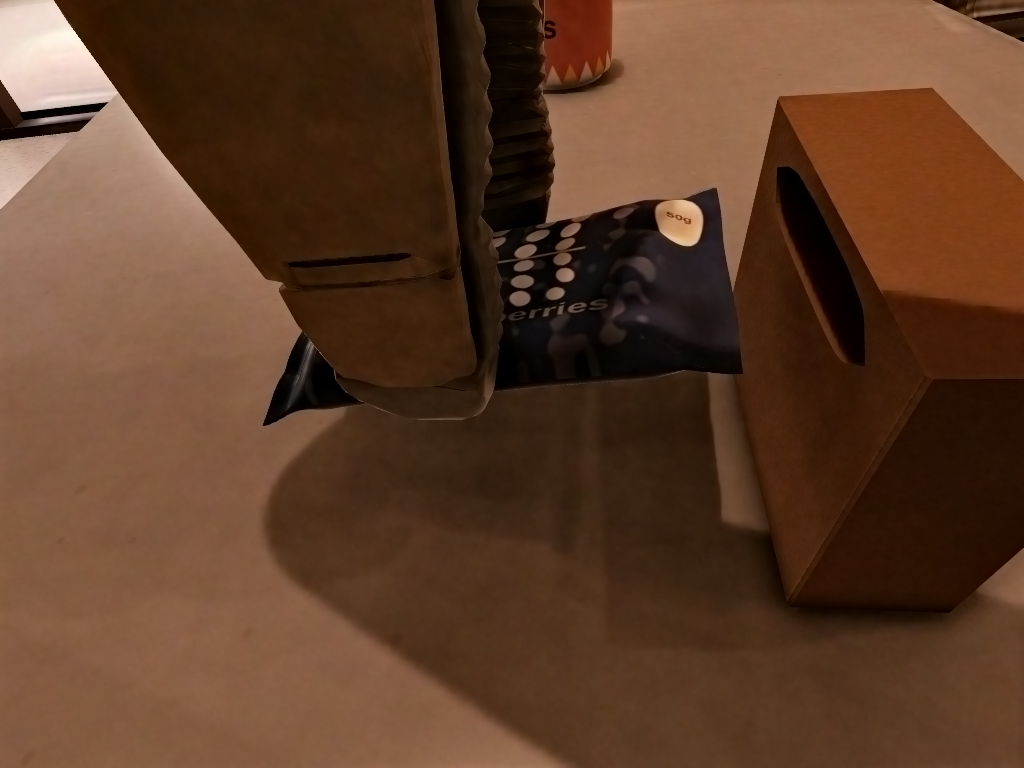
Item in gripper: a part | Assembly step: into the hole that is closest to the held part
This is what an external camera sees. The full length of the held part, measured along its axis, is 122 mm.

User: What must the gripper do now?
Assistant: Tilt the part's back end 7 deg toward the top of the picture and 11 deg toward the viewer, pivoting on its leading end. Shift the part 2.4 mm toward the top of the picture and 6.8 mm toward the viewer. Then push it straight in.

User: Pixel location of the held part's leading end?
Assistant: (730, 265)

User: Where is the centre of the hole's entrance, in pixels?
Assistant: (812, 251)

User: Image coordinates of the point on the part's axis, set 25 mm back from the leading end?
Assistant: (619, 281)

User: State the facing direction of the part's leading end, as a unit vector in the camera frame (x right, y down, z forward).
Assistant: [0.94, -0.09, -0.33]

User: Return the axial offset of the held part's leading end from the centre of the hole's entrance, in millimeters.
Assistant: 15.0 mm

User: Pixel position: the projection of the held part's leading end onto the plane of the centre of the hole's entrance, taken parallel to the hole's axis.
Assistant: (800, 263)
